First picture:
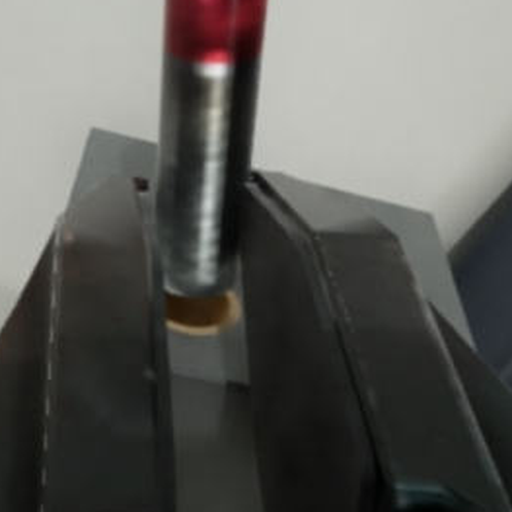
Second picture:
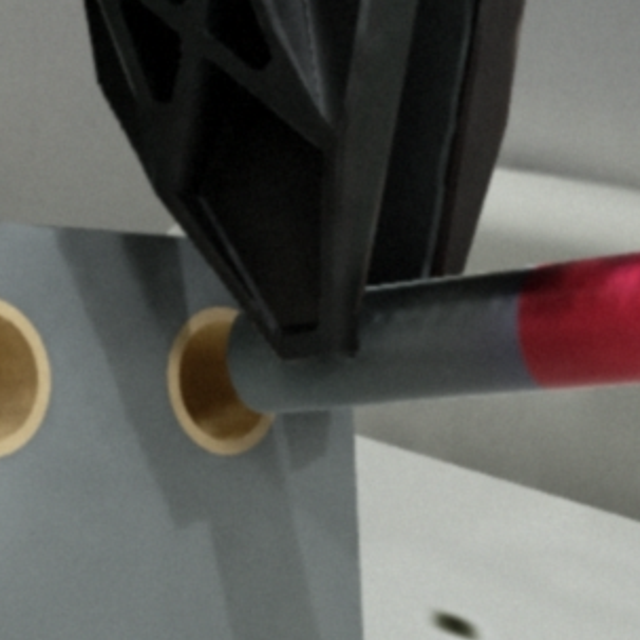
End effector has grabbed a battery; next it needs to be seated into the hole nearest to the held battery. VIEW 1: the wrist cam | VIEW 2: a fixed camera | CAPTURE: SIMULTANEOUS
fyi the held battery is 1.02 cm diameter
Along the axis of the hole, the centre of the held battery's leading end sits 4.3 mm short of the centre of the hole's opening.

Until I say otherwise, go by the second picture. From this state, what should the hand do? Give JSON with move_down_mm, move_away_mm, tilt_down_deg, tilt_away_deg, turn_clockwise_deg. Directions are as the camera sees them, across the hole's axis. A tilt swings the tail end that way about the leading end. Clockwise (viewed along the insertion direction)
{"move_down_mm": 1.6, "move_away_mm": 0.0, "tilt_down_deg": -1, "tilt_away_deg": -12, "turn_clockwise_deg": 0}
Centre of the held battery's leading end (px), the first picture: (195, 277)
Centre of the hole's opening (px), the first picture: (185, 296)
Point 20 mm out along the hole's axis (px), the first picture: (232, 157)
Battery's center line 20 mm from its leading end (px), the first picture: (206, 124)
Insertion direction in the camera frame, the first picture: [-0.22, 0.81, 0.54]
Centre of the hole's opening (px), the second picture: (224, 380)
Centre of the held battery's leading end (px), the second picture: (254, 359)
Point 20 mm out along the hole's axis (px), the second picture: (383, 360)
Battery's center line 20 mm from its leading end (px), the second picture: (449, 338)
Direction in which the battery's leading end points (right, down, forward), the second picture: [-0.73, 0.05, 0.69]
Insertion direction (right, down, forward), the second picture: [-0.57, 0.05, 0.82]
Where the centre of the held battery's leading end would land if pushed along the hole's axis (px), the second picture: (222, 363)
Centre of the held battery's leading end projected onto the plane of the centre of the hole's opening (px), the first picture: (186, 305)

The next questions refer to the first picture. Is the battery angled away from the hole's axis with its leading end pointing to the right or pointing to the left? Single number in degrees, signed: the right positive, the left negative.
12

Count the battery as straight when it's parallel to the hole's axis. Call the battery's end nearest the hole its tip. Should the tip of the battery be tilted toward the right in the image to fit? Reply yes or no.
no
